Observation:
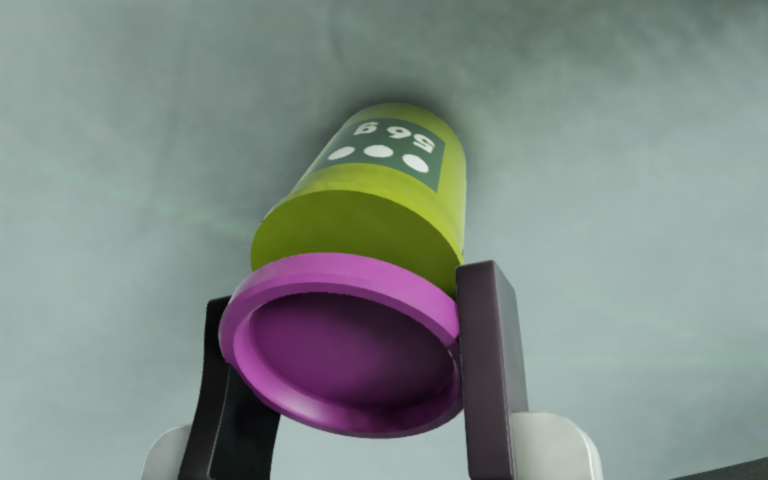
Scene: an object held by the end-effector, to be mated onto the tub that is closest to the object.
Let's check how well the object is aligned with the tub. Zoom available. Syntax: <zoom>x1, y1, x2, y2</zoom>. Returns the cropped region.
<zoom>130, 20, 590, 480</zoom>
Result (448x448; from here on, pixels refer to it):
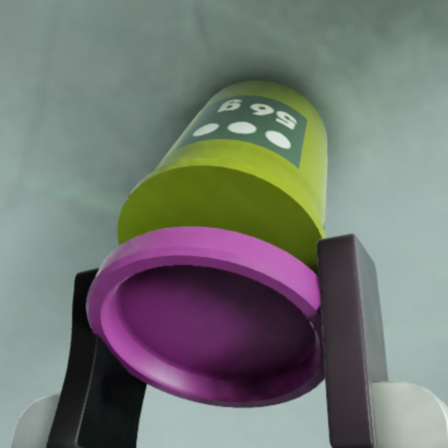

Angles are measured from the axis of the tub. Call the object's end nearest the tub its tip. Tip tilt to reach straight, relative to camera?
4° away from the camera.

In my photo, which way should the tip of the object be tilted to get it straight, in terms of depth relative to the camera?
Away from the camera

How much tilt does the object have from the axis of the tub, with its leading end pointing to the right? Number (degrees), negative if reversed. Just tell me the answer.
-2

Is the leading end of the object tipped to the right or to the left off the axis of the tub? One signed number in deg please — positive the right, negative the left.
-2

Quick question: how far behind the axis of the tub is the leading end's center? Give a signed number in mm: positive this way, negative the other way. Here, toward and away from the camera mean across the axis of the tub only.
+2.5

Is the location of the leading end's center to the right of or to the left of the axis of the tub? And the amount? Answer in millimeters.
3.1 mm right

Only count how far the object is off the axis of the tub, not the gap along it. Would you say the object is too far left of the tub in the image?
No

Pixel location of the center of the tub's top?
(219, 255)

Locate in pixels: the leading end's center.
(216, 315)

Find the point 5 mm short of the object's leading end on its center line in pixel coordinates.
(211, 335)

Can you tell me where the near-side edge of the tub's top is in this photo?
(244, 170)

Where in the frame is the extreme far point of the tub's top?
(200, 321)

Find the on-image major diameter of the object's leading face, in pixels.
250

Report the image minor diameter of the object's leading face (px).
152

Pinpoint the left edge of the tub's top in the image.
(116, 224)

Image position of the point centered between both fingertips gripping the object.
(224, 259)

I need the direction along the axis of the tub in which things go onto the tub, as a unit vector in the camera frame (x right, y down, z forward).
[0.17, -0.61, 0.77]

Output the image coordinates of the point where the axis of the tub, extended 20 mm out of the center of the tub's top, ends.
(197, 324)

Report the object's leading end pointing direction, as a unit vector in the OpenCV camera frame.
[0.16, -0.67, 0.73]

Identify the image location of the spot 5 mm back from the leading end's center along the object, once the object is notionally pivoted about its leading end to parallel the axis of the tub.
(211, 334)

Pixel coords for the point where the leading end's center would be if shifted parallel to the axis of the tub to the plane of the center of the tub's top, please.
(230, 267)

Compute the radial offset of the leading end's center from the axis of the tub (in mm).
4.0
